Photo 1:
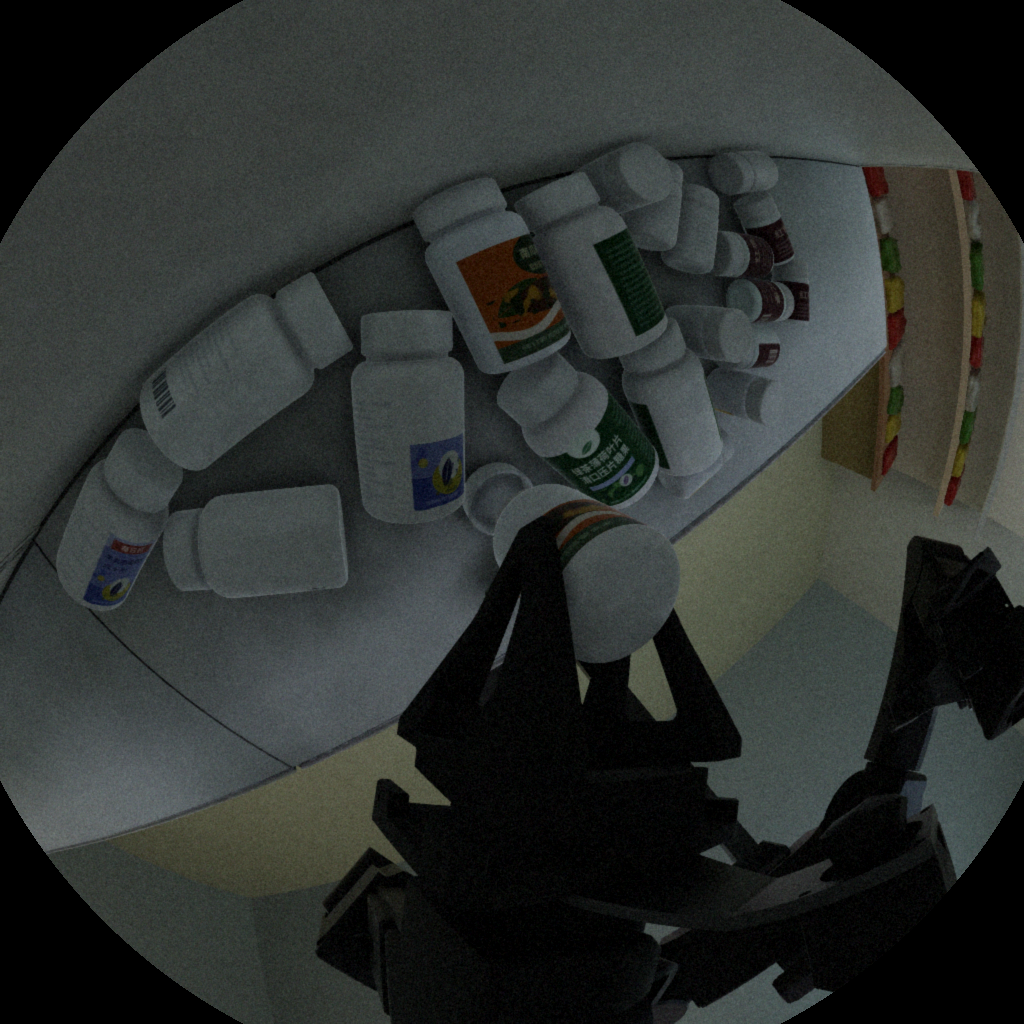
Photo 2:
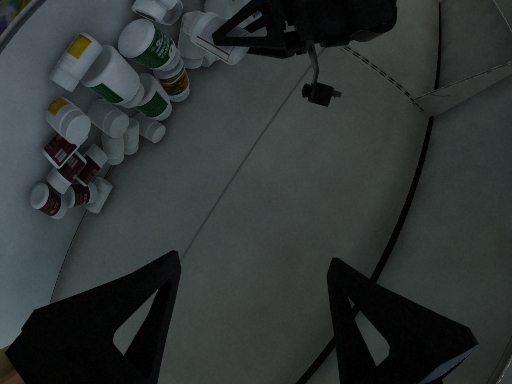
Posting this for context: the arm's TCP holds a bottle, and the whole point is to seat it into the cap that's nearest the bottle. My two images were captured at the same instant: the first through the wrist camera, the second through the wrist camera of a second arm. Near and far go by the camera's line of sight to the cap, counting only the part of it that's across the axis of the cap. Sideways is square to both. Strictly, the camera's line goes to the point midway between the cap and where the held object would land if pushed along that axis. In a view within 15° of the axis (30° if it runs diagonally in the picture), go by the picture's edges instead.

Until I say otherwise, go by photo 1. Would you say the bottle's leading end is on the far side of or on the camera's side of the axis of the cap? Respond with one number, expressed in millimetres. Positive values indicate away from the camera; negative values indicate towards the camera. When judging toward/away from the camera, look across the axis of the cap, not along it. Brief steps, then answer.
Photo 1: leading end at [528, 523], cap at [503, 504]
Photo 2: leading end at [191, 21], cap at [172, 12]
Let g be the gap along the axis, d the offset away from photo 1's camera, and s the offset to the right in photo 1
s ≈ 2.7 mm
In photo 1 it looks 14.8 mm out along the axis: 0.53 g + 0.85 d - 0.01 s = 14.8
In photo 2 it looks 28.1 mm out along the axis: 0.76 g - 0.57 d - 0.3 s = 28.1
Solving: g = 34.8 mm, d = -4.3 mm
So: -4.3

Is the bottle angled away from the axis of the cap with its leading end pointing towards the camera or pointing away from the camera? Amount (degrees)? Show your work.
If it were straight, the bottle would be seen about 36° from end-on
It's seen about 28° from end-on
Its tail end leans 36 - 28 = 8° towards the camera, so its leading end points away from the camera
So: 8 deg away
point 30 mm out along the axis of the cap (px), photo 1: [525, 528]
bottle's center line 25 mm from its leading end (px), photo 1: [551, 541]
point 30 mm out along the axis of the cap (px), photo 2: [189, 17]
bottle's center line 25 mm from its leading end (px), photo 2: [206, 29]
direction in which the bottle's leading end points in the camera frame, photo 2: [-0.81, -0.57, -0.16]
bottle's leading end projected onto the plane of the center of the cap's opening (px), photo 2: [172, 15]
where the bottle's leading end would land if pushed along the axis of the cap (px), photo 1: [502, 496]

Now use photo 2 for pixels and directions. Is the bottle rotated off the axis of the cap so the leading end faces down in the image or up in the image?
up

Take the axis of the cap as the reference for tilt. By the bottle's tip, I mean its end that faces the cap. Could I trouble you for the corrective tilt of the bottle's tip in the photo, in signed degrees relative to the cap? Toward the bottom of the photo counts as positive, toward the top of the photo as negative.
+7°

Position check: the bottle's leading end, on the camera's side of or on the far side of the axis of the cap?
far side
